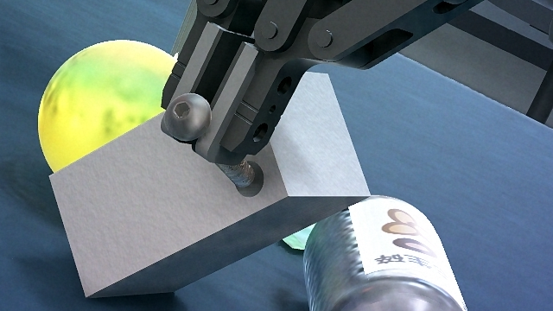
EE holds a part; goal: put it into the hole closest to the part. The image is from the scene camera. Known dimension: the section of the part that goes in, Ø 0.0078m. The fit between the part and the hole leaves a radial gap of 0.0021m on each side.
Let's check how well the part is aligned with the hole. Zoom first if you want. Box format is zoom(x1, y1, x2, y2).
zoom(210, 130, 310, 230)
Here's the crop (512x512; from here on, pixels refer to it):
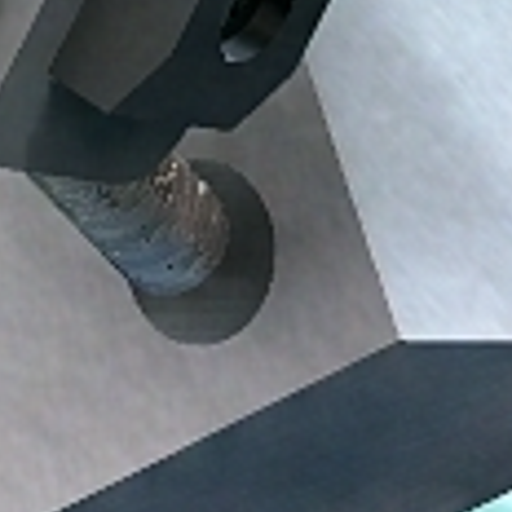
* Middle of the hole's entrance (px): x=199, y=252
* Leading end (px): x=175, y=243
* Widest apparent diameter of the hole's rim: 186 px
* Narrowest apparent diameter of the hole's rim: 150 px
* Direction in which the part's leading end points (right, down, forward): [0.33, 0.38, 0.87]
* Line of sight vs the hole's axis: 36°
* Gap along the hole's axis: 2.0 mm
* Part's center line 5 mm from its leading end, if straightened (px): x=129, y=242
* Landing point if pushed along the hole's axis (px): x=194, y=243
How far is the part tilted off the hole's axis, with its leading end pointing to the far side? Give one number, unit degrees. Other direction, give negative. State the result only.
+14
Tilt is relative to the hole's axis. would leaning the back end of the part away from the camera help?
yes
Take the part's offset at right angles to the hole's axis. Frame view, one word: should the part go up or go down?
down
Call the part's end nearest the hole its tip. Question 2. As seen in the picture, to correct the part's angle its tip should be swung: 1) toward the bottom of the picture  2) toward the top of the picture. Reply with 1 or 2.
2
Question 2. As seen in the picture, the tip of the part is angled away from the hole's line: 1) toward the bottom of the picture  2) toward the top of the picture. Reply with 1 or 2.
1
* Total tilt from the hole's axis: 25°
